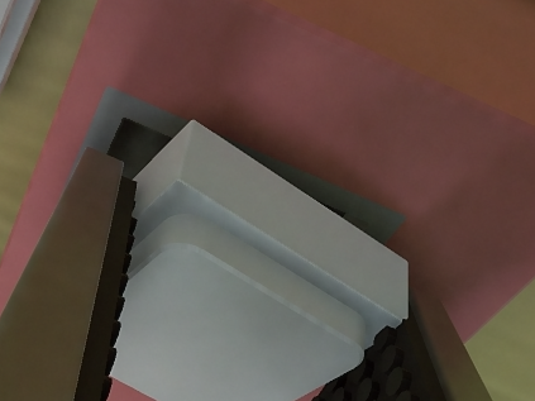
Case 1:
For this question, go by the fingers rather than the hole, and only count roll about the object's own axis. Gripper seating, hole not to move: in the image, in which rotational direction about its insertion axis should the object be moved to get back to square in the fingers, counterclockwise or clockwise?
Counterclockwise
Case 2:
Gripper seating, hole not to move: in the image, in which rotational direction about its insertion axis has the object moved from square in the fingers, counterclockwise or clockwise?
Clockwise
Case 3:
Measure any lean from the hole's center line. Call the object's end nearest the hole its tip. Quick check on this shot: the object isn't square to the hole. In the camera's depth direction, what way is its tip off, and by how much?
Toward the camera, 4°
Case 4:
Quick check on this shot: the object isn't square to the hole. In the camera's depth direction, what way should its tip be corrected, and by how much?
Away from the camera, 4°
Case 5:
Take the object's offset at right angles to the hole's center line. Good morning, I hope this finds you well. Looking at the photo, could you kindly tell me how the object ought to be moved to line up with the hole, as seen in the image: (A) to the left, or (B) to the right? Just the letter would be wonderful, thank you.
A
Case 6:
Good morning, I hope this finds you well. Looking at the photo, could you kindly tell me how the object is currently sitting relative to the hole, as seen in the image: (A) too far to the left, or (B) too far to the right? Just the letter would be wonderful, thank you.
B
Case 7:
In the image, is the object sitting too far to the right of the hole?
Yes
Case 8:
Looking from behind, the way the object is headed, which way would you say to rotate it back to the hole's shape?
Counterclockwise.
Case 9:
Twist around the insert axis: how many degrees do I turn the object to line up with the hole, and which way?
13°, counterclockwise
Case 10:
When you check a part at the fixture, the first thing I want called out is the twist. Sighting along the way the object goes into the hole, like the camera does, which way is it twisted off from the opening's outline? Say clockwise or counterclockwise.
clockwise
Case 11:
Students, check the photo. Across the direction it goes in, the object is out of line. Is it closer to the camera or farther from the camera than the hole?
Closer
